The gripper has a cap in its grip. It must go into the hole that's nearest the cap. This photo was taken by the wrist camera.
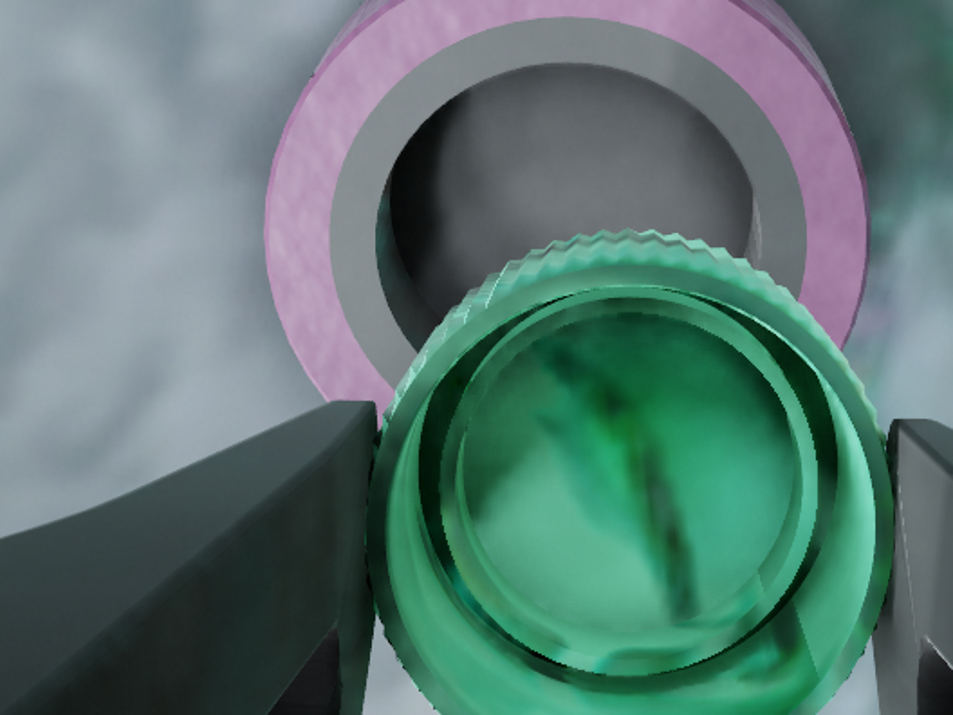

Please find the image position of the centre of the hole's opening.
(569,247)
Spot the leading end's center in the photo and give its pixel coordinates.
(628,460)
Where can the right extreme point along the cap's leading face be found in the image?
(861,466)
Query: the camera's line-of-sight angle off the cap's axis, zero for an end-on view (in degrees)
13 deg
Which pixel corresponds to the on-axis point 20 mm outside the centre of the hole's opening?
(561,347)
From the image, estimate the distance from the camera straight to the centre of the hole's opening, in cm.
15.3 cm
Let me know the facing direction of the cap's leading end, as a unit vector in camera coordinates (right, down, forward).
[-0.03, -0.01, 1.00]
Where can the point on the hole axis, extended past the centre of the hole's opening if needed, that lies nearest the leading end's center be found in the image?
(553,461)
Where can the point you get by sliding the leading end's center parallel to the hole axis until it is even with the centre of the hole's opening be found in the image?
(626,247)
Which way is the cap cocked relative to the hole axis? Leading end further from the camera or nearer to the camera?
further
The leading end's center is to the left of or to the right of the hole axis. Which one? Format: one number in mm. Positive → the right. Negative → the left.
5
